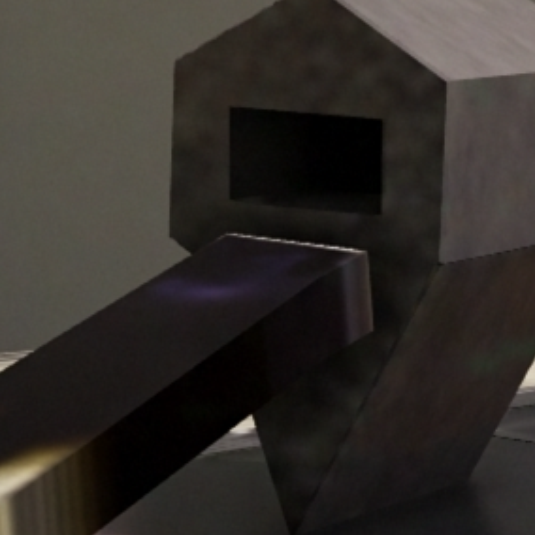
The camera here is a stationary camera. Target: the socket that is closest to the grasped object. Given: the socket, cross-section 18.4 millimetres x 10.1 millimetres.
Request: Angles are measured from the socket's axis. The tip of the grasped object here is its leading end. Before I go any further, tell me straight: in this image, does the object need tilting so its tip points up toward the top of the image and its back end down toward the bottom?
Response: No
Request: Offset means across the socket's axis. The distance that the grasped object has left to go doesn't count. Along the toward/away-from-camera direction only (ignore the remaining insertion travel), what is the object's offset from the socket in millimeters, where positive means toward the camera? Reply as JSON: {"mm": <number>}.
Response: {"mm": 1.3}
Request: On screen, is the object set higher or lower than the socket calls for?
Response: lower
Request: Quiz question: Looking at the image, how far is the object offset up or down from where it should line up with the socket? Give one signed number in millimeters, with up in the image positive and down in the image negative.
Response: -12.1 mm
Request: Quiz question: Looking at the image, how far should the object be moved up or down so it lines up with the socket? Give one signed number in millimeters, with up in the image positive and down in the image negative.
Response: +12.1 mm
